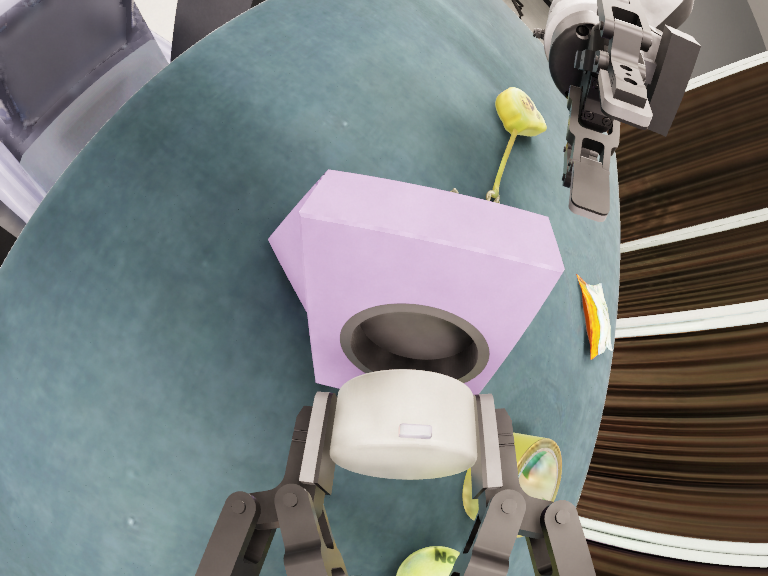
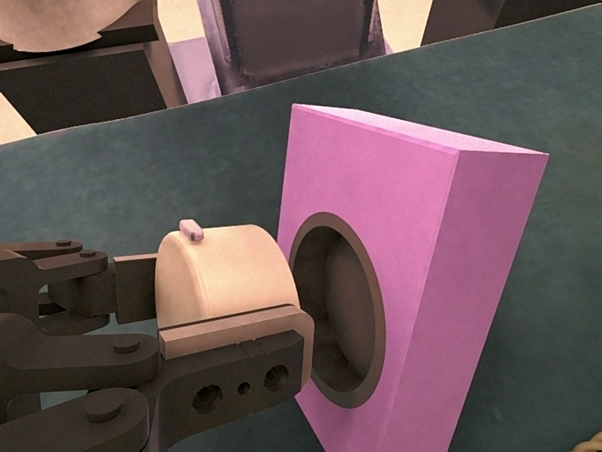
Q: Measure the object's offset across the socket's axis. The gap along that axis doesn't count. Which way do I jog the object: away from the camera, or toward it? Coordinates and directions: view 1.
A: away
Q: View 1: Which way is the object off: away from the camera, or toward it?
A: toward
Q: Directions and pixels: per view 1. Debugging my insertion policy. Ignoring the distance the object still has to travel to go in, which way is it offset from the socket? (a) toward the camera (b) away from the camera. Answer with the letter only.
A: a
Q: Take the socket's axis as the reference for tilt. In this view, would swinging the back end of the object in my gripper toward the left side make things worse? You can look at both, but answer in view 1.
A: No
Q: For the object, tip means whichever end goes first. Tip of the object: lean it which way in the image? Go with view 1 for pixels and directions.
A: Right
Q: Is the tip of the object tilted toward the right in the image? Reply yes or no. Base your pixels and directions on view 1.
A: no
